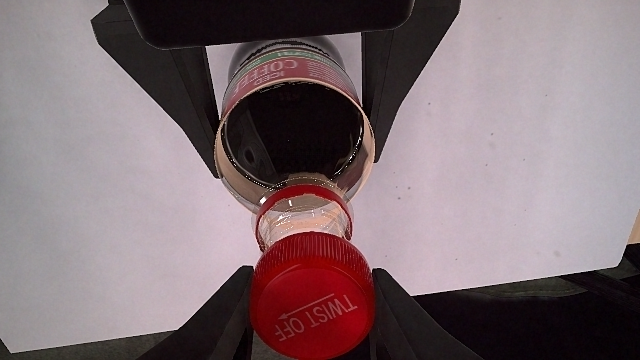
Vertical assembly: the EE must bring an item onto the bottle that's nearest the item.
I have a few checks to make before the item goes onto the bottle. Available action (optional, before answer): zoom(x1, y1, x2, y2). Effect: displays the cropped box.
zoom(210, 130, 440, 360)
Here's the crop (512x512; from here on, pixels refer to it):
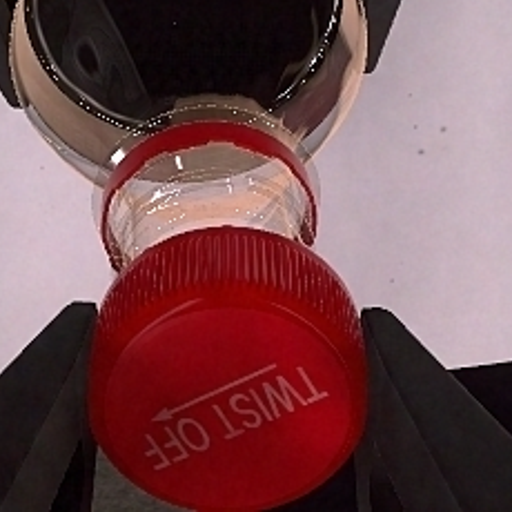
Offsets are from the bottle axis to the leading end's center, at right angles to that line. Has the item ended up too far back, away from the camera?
No
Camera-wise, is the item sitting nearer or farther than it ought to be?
nearer
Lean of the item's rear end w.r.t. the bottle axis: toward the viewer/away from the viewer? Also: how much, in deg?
10° toward
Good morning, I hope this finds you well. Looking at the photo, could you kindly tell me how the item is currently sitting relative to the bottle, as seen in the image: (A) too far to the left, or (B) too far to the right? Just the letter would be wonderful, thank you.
B
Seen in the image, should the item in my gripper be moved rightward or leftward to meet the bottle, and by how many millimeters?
Leftward, 0.7 mm
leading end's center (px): (228, 339)
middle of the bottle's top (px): (216, 284)
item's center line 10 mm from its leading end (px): (227, 396)
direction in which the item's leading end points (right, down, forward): [-0.01, -0.39, 0.92]
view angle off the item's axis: 35°
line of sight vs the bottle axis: 42°
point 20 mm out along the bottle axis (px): (229, 404)
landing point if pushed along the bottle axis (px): (216, 243)
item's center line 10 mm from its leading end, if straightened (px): (236, 408)
